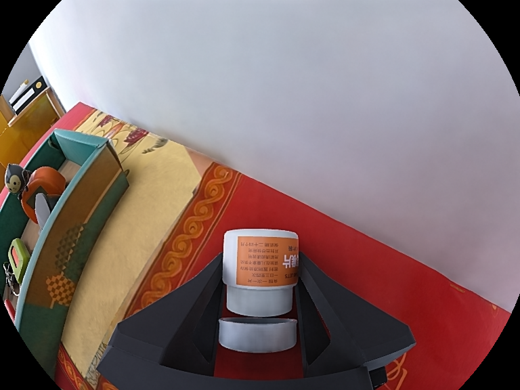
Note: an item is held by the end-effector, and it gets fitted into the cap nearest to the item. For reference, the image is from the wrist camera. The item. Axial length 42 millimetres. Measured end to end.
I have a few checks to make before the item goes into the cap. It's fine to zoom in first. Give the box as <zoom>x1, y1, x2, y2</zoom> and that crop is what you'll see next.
<zoom>170, 200, 330, 360</zoom>
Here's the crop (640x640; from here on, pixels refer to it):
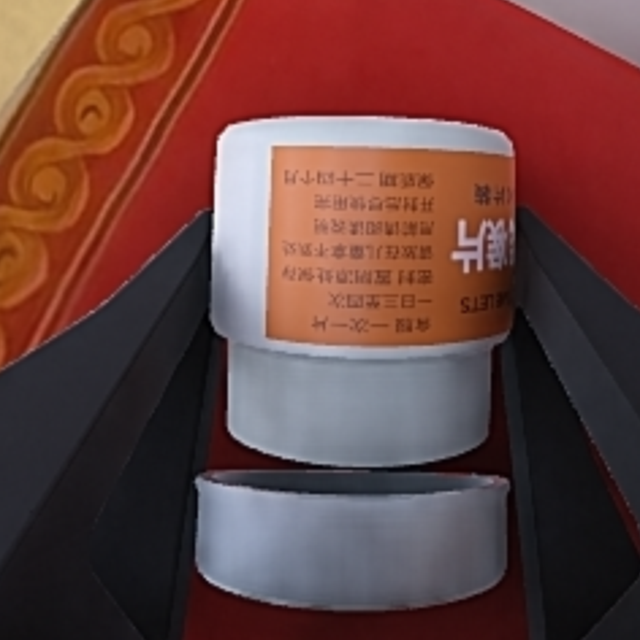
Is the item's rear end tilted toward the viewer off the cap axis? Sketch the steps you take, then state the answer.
If it were straight, the item would be seen about 89° from end-on
It's seen about 74° from end-on
Its rear end leans 89 - 74 = 15° toward the viewer, so its leading end points away from the viewer
Final answer: Yes
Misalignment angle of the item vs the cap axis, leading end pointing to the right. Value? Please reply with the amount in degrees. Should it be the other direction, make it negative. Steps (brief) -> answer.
Leading end at [358, 427]
30 mm back along its center line: [363, 218]
If it were straight, that would be at [361, 225]
The difference has a component of 2.0 px to the right
At about 7.03 px/mm, that's 2.0 / 7.03 = 0.3 mm
Its rear end leans asin(0.3 / 30) = 1° that way, so its leading end points to the left
Final answer: -1
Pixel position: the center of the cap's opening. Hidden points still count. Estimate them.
[352, 481]
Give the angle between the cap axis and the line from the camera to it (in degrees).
85°
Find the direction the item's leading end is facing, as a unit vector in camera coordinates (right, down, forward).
[-0.03, 0.95, -0.30]
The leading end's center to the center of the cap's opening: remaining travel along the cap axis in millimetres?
8.0 mm
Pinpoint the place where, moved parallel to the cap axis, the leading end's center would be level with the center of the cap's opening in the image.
[357, 481]
